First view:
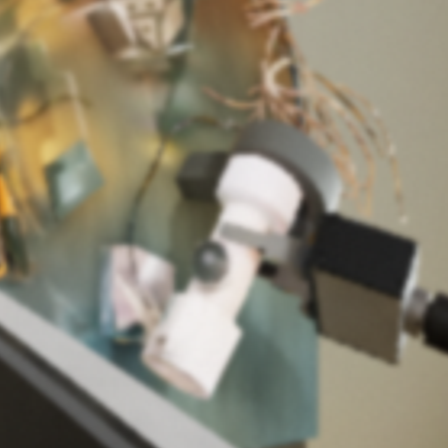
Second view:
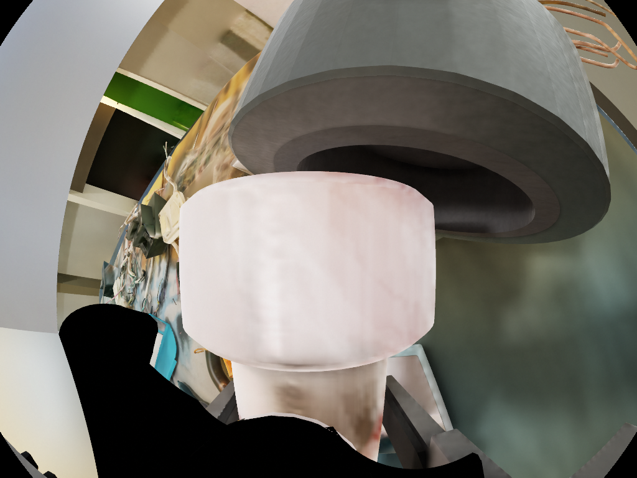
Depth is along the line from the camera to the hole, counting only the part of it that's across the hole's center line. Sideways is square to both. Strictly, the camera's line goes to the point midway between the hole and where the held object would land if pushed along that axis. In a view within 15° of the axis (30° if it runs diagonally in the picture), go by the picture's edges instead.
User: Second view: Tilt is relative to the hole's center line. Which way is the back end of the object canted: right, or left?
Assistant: It's canted right.

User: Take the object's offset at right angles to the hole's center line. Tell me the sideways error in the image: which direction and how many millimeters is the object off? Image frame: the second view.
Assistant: Left, 31.7 mm
